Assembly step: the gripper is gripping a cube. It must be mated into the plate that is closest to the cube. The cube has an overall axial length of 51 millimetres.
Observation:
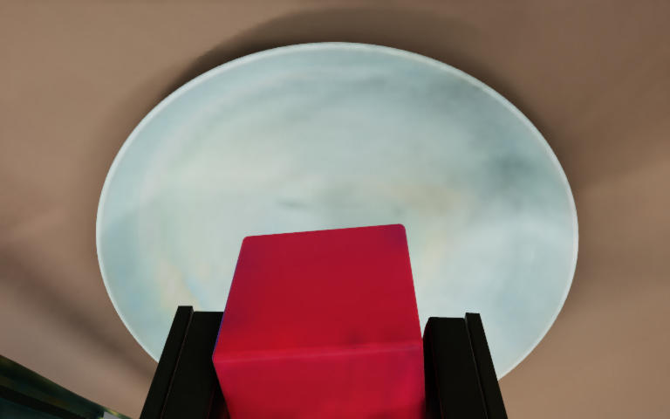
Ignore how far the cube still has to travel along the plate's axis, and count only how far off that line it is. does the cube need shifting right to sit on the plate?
yes
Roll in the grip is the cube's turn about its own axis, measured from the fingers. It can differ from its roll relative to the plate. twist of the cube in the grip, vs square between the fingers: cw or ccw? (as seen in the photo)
ccw
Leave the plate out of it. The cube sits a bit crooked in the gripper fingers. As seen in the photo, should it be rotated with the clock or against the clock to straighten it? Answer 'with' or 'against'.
with
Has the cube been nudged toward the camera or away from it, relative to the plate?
Toward it
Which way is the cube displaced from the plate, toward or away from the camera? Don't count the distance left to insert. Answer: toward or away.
toward
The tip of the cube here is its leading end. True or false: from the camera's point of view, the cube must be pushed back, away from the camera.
True
